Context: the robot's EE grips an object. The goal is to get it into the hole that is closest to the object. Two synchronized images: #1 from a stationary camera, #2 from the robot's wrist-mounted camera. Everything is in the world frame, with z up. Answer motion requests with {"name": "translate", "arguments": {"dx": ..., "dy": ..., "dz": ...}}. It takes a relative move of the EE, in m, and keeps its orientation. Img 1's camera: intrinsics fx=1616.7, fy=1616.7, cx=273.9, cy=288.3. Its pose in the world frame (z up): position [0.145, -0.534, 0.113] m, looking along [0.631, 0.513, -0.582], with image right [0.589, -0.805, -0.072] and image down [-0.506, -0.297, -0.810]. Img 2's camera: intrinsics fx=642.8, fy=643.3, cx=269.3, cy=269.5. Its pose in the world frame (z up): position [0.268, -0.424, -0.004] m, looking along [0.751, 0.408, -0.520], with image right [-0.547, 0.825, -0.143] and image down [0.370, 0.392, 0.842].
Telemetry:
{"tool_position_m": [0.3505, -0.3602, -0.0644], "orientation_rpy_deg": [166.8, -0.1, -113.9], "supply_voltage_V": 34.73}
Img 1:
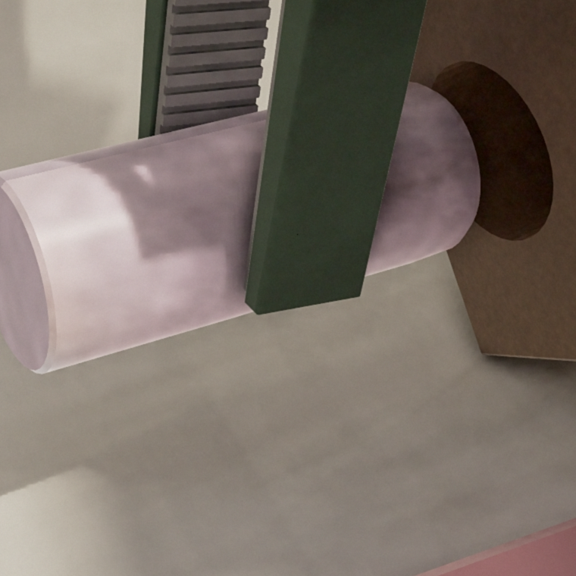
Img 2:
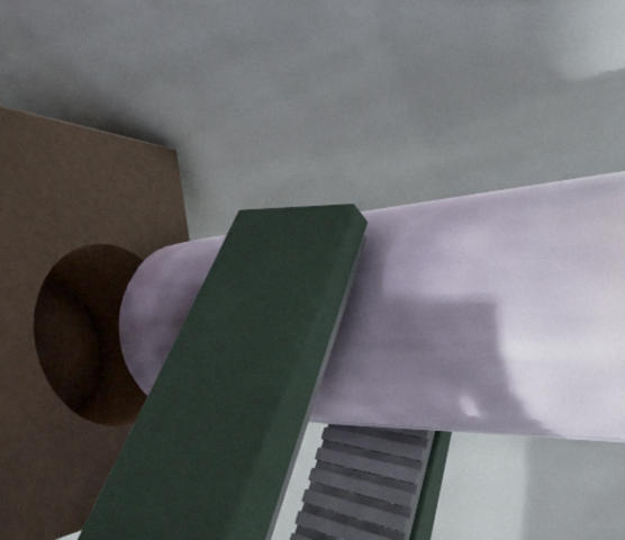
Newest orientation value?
[166.8, -0.1, -113.9]
